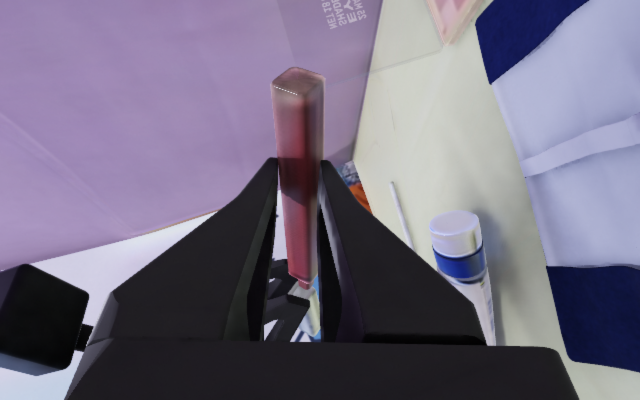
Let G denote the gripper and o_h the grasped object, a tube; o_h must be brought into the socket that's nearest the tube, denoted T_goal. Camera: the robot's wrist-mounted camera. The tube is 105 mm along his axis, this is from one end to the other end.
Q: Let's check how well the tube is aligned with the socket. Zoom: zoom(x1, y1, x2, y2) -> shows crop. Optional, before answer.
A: zoom(260, 230, 360, 330)
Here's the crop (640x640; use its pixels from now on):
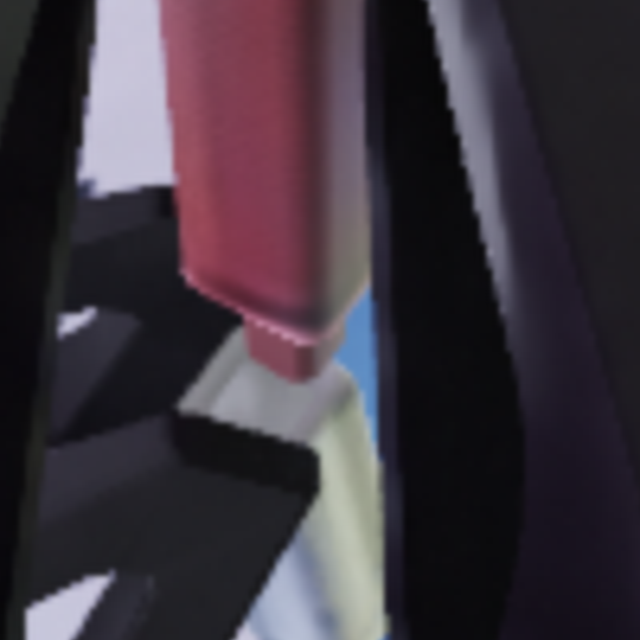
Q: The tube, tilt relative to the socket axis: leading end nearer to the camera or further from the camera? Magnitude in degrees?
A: Nearer, 1 degree
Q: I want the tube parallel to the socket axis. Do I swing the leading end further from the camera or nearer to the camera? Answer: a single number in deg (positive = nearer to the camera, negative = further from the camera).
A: -1
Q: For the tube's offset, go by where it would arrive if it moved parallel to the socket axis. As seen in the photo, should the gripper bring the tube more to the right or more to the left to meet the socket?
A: It should bring it more to the left.
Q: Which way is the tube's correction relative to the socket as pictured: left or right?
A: Left
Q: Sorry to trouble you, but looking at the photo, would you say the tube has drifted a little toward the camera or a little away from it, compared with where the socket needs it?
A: toward
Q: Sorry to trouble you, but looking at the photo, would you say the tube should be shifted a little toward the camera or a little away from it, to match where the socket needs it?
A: away
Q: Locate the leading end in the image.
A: [295, 339]
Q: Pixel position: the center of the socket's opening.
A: [262, 403]
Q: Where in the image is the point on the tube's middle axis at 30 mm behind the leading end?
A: [284, 95]
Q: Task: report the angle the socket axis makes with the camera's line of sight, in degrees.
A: 28 degrees
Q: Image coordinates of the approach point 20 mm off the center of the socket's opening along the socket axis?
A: [220, 280]
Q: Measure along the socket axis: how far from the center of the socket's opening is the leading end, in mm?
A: 17.3 mm
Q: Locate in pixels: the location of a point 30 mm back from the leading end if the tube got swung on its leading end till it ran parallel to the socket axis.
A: [228, 117]
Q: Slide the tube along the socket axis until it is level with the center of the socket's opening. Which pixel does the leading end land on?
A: [327, 443]
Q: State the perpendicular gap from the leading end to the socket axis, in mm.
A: 6.4 mm
